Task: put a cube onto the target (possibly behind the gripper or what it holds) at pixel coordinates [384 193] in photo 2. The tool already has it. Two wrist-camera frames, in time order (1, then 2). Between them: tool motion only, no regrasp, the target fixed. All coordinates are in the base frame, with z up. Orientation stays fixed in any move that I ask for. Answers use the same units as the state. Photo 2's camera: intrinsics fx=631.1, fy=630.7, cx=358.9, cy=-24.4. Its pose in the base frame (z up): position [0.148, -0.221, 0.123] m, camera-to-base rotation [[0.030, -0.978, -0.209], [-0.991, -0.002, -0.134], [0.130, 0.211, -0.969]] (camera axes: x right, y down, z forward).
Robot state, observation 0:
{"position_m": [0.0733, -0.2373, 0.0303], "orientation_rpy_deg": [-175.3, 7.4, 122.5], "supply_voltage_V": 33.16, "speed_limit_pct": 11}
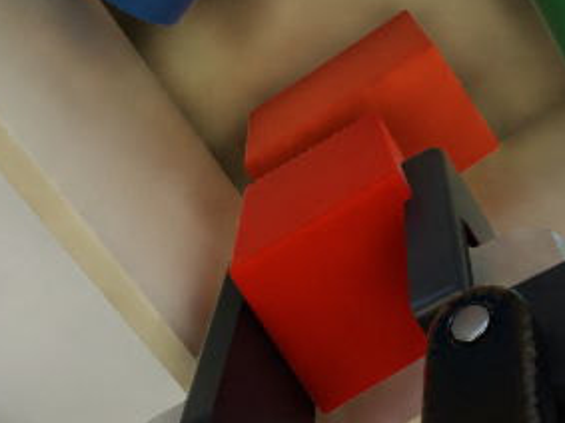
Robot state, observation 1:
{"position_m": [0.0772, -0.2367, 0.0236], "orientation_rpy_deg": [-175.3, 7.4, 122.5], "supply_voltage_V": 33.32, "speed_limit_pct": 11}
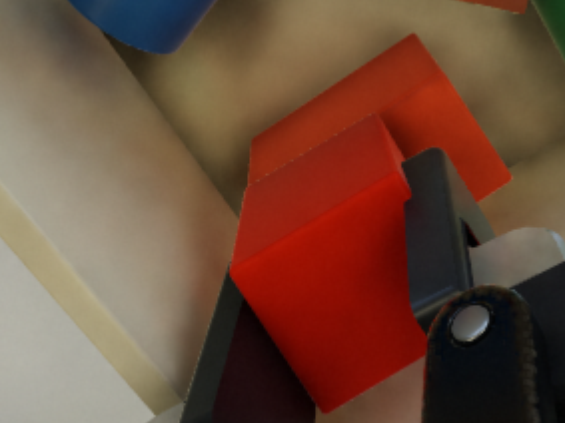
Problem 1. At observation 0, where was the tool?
[0.0733, -0.2373, 0.0303]
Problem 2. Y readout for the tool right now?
-0.2367
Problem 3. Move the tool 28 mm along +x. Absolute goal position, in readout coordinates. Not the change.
[0.1052, -0.2367, 0.0236]
